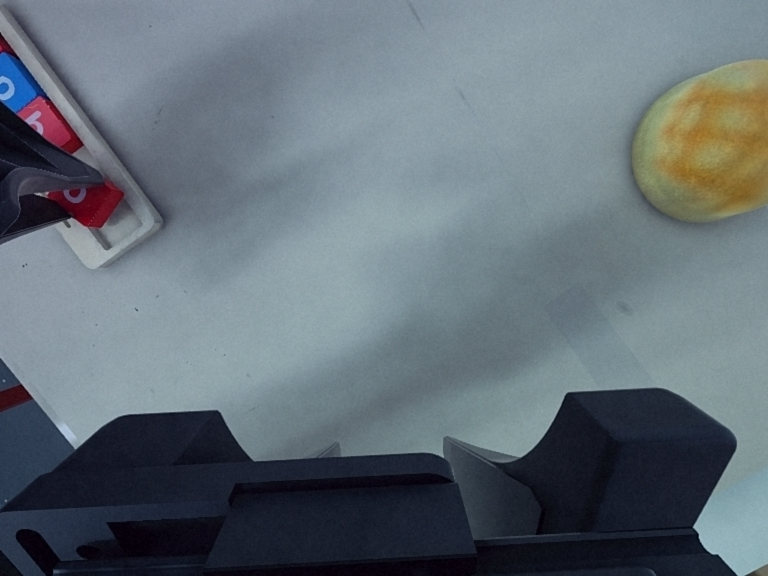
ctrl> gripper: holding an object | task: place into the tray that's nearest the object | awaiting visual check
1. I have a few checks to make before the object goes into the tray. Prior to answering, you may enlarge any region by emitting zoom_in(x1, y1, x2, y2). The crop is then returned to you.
zoom_in(0, 90, 200, 290)
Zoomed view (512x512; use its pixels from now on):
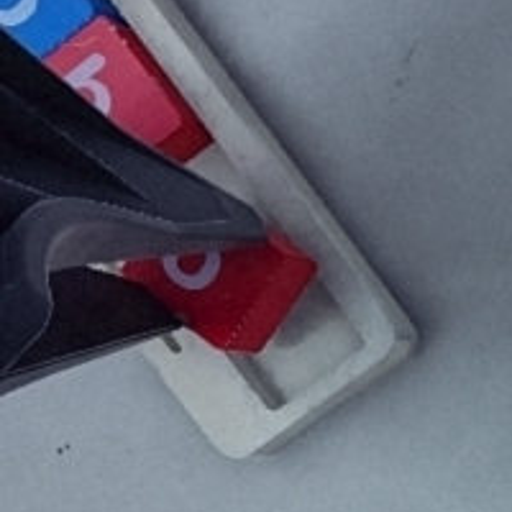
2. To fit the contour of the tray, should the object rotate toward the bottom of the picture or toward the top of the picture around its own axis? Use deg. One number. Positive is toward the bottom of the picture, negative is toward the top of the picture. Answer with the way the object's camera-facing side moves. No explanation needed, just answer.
+17
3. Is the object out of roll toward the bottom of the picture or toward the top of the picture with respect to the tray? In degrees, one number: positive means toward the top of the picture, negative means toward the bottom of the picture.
+17
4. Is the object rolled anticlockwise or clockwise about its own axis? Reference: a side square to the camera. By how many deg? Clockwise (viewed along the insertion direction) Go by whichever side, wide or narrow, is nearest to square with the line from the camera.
Clockwise, 28°
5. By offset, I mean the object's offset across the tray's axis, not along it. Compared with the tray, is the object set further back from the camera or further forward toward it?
Further forward
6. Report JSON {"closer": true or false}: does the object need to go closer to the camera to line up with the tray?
{"closer": false}
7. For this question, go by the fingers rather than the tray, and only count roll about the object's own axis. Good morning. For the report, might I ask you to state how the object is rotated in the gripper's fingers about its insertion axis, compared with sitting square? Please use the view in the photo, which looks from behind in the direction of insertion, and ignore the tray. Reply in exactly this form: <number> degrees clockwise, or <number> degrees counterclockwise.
10 degrees counterclockwise
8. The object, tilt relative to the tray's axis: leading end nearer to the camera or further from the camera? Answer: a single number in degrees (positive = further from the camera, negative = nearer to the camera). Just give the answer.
0
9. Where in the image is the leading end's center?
(239, 273)
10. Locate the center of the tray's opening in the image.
(237, 270)
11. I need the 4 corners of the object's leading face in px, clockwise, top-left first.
(220, 186), (322, 265), (258, 358), (156, 281)
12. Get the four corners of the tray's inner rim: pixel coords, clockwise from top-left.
(102, 195), (201, 119), (369, 343), (271, 414)
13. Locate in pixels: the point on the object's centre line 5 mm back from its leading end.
(219, 269)
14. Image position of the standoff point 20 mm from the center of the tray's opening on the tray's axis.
(149, 251)
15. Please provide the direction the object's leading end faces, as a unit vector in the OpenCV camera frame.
[0.00, -0.11, 0.99]
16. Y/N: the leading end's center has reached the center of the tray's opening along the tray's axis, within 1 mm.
Yes
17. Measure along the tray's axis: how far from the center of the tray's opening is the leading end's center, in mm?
1 mm
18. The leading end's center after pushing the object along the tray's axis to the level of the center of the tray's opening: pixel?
(241, 274)
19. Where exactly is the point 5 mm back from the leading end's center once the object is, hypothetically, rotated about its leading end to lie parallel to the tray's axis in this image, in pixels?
(219, 269)
